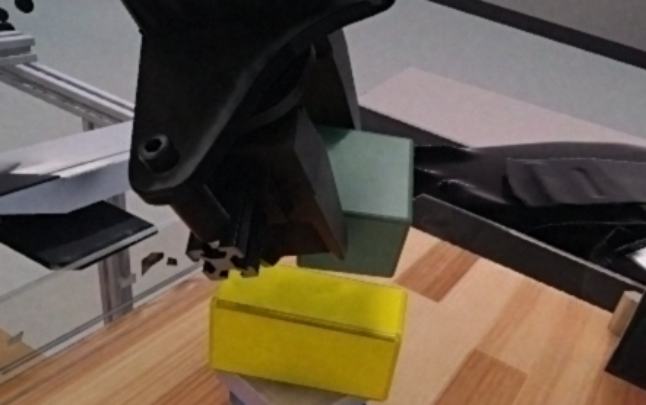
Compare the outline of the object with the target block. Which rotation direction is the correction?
Clockwise
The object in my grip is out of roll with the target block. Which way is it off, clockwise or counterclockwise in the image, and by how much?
Counterclockwise, by 8°.
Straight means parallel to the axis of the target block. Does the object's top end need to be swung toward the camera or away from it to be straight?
The top end needs to be swung away from the camera.
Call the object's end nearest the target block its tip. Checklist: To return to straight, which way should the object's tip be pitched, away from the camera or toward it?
The tip should be pitched 25° toward the camera.
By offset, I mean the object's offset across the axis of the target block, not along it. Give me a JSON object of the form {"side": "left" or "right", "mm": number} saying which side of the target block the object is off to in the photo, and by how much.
{"side": "right", "mm": 7}
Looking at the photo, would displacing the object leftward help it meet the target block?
Yes
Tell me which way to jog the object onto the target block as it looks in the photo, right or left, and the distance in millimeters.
Left, 7 millimeters
